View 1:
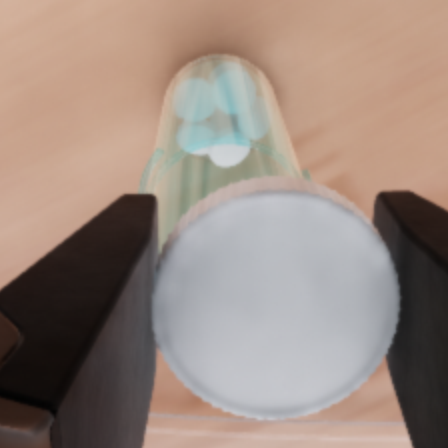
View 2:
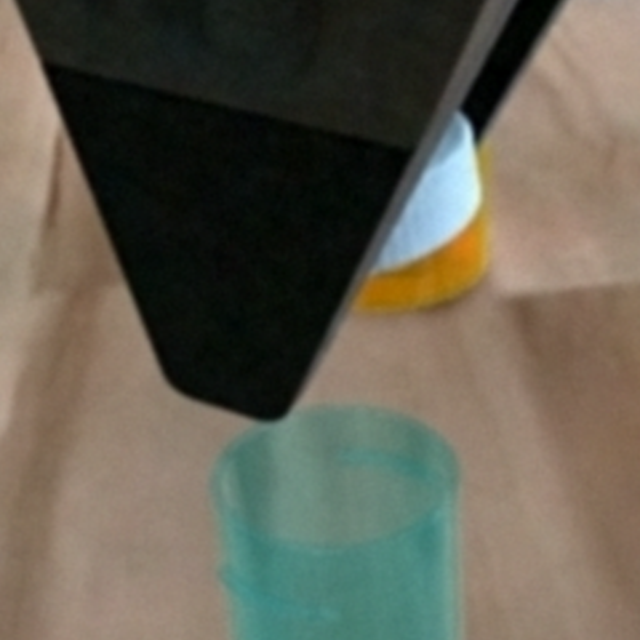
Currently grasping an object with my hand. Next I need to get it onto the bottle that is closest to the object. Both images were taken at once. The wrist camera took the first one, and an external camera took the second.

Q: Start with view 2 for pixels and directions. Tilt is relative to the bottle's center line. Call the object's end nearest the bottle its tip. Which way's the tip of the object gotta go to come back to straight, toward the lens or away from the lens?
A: Away
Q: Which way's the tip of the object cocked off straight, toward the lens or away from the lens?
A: Toward
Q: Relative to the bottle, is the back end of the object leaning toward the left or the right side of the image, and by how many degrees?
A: Toward the left side, 6.1 degrees
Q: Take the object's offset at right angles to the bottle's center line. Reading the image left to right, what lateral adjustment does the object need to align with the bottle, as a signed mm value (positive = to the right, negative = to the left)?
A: -1 mm
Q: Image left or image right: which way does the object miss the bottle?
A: Image right
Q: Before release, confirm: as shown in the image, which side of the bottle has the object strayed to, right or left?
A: Right
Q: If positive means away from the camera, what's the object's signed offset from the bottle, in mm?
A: +4 mm
